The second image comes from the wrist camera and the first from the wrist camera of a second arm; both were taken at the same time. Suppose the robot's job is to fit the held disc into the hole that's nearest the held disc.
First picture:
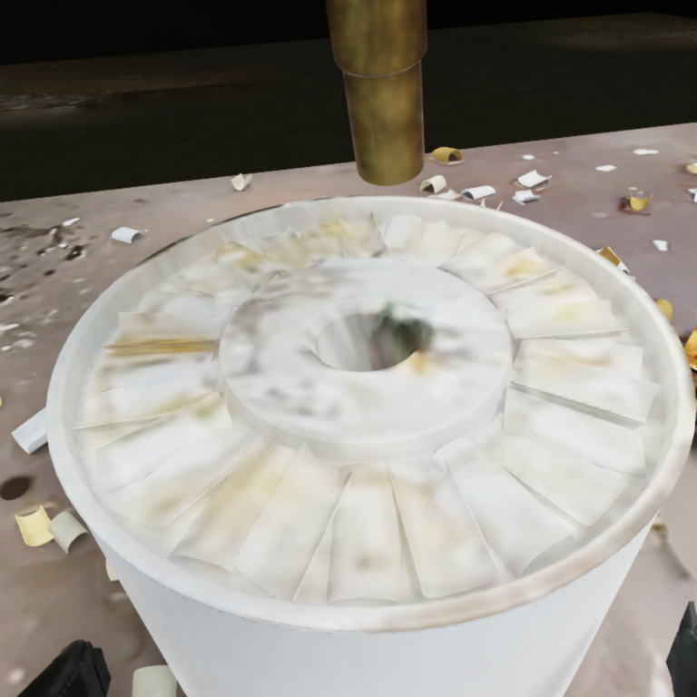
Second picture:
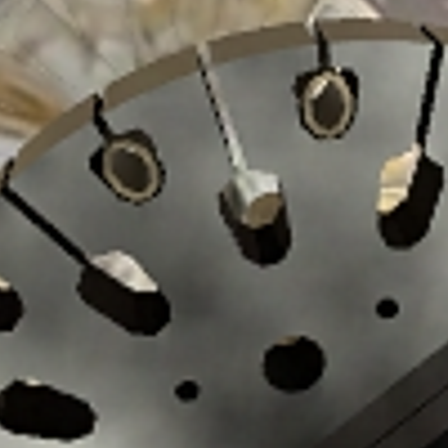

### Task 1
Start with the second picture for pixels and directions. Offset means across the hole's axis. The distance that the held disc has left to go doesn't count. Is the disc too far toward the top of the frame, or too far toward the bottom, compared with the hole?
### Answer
Too far toward the top

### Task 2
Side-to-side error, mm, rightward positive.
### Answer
9.3 mm

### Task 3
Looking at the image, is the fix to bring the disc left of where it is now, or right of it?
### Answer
The fix is to bring it left.

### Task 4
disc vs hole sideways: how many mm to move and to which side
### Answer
9.3 mm, left

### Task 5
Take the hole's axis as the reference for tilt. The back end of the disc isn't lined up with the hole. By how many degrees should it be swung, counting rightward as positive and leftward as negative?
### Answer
+11°

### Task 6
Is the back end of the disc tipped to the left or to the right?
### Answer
left

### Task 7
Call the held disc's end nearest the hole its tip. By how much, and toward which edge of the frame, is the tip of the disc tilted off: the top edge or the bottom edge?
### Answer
8° toward the top edge

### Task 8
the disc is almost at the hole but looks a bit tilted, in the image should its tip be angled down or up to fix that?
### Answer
its tip should be angled down.
